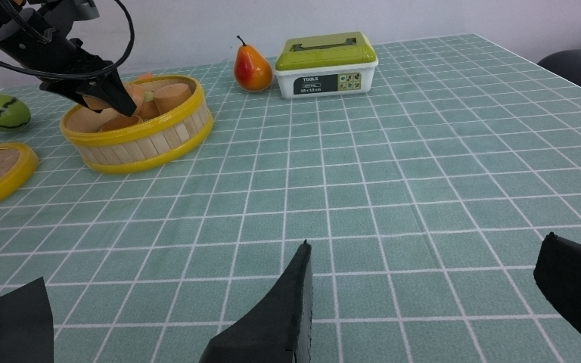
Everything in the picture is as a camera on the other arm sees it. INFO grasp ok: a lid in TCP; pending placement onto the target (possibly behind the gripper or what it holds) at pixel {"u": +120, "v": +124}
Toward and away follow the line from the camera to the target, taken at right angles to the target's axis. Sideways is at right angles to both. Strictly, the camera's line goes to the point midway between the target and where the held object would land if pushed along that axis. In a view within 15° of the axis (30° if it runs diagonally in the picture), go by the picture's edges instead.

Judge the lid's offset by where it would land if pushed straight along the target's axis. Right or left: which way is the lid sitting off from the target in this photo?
right
